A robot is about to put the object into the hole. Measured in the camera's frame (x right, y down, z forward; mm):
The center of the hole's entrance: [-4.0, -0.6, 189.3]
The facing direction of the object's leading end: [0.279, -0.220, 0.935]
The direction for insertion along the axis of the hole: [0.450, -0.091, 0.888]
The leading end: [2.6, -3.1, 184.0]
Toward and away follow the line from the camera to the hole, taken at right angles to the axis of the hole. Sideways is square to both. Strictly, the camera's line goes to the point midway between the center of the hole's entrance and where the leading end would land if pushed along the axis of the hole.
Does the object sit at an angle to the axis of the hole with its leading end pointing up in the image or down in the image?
up
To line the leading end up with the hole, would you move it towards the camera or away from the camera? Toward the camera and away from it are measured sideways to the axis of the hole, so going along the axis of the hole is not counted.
away
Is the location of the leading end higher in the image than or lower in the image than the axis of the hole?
higher
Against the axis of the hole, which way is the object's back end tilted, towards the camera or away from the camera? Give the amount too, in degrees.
towards, 9°
